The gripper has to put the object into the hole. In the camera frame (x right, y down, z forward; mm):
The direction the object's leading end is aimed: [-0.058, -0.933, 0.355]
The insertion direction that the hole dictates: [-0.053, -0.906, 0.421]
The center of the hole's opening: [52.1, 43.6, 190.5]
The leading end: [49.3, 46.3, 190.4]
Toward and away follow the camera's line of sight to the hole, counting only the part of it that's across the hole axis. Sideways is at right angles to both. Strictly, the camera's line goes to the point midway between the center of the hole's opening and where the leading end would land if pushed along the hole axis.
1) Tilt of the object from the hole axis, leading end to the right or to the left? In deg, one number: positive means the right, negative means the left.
1
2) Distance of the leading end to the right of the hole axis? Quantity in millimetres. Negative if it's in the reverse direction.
-3.1
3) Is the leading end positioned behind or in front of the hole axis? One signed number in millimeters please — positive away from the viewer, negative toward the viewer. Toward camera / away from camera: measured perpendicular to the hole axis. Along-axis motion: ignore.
0.3
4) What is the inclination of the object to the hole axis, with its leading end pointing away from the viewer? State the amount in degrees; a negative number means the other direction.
-4
